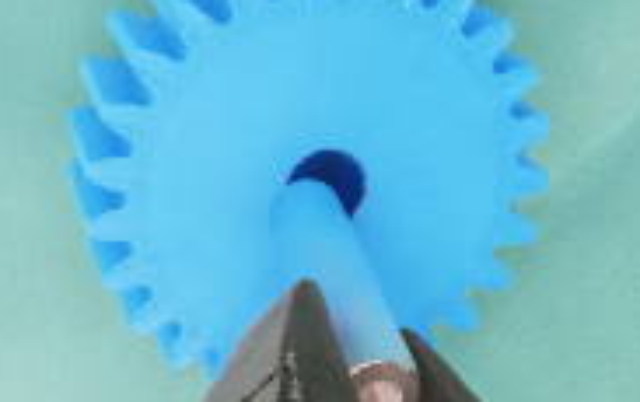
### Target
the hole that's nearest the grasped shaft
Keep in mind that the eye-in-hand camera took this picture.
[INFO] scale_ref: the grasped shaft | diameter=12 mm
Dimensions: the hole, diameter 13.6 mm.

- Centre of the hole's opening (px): [327, 190]
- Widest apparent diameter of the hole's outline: 82 px
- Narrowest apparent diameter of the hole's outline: 72 px
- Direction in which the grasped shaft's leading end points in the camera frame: [-0.13, -0.50, 0.86]
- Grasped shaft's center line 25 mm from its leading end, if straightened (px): [350, 273]
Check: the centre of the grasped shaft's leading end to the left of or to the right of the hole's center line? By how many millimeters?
6 mm left
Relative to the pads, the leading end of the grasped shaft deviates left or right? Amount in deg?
1.6° left
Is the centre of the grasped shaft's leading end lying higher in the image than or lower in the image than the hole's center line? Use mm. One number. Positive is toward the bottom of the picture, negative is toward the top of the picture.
1
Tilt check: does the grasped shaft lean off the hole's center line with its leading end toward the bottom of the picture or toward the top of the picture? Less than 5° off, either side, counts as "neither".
Up
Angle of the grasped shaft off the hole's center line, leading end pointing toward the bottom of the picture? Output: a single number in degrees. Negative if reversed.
-7.5
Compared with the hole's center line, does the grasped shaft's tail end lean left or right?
Left
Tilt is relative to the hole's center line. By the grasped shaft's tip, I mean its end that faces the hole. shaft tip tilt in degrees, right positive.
4.3
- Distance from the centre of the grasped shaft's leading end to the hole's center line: 6 mm
